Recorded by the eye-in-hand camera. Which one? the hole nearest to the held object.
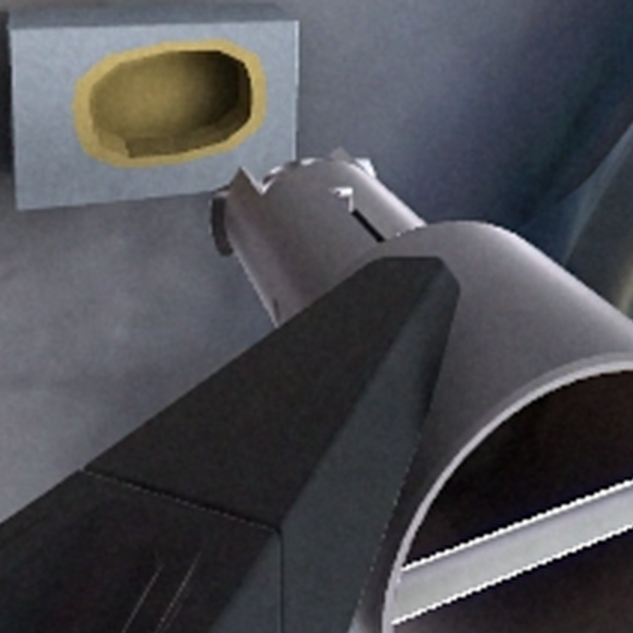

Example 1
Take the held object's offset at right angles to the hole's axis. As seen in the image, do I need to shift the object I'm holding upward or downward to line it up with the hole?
upward
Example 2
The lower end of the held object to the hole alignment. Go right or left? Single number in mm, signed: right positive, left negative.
-18.5
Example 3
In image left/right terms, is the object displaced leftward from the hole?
No
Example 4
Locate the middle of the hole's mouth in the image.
(173, 103)
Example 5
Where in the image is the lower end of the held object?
(293, 202)
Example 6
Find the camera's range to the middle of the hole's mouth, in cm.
19.2 cm
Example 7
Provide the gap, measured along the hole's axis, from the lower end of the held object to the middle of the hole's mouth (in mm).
28.6 mm
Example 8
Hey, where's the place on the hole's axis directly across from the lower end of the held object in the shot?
(195, 146)
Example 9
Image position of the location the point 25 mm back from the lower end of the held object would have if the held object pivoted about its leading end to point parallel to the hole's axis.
(332, 258)
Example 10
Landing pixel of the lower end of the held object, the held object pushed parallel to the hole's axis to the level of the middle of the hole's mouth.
(258, 154)
